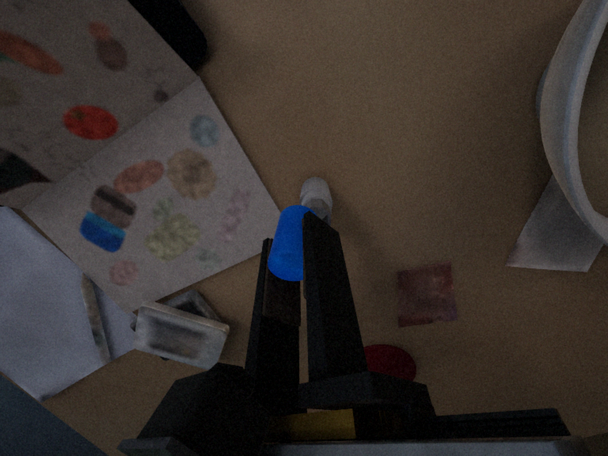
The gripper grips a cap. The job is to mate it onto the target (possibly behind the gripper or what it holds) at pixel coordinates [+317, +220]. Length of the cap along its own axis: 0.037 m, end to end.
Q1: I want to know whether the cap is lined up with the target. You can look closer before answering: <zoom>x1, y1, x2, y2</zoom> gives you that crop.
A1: <zoom>240, 190, 350, 300</zoom>
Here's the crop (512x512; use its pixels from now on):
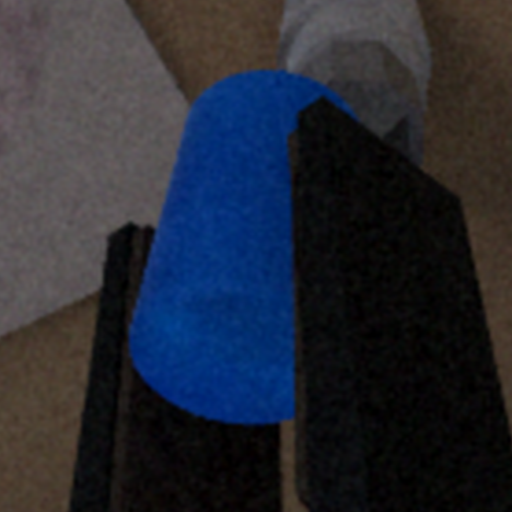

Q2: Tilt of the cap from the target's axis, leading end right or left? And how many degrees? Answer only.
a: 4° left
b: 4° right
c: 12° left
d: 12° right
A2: b

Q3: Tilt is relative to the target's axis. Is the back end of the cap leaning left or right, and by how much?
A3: Left, 4°

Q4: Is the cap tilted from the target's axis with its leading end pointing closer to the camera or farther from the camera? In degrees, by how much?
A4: 20° closer

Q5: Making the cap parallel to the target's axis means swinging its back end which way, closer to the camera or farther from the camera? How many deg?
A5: 20° closer

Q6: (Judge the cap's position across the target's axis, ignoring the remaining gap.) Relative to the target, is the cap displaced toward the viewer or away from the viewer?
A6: Toward the viewer

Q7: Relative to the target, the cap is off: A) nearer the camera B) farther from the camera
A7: A
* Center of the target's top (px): (358, 141)
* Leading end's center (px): (274, 141)
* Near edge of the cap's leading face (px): (272, 68)
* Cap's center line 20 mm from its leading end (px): (255, 250)
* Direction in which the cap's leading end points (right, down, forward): [0.10, -0.67, 0.74]
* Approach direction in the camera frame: [0.03, -0.38, 0.93]
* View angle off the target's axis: 20°
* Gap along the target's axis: 4.8 mm
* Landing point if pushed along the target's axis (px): (276, 129)
